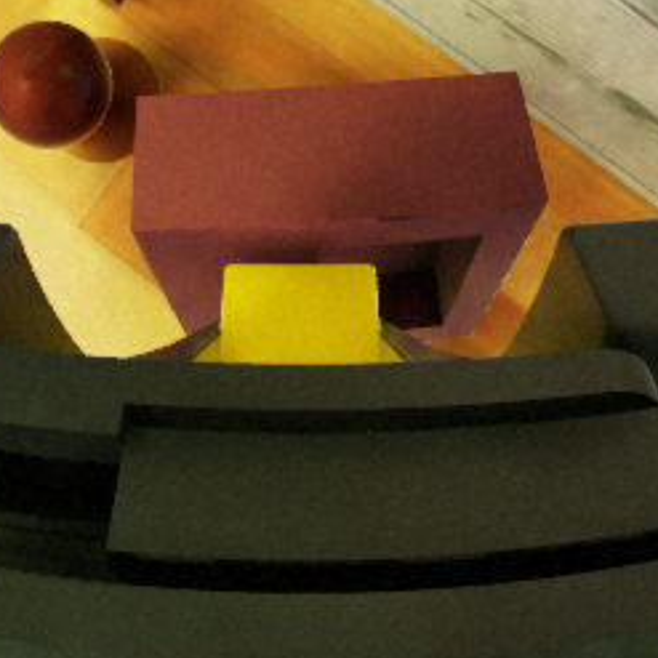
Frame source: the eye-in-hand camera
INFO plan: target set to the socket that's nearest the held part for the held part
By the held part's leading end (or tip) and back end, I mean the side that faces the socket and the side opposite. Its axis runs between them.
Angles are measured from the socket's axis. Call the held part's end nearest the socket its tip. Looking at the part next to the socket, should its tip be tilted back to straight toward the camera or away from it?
Its tip should be tilted back toward the camera.

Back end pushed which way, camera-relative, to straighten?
Away from the camera.

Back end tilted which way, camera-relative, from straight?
Toward the camera.

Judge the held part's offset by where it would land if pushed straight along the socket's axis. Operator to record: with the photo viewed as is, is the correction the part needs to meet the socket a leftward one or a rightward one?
Rightward

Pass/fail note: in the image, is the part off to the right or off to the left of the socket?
Off to the left

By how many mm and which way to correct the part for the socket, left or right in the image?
20.8 mm right

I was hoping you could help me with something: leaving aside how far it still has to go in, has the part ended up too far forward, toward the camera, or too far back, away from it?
forward

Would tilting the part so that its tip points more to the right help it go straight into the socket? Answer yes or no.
no

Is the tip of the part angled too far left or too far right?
Too far right
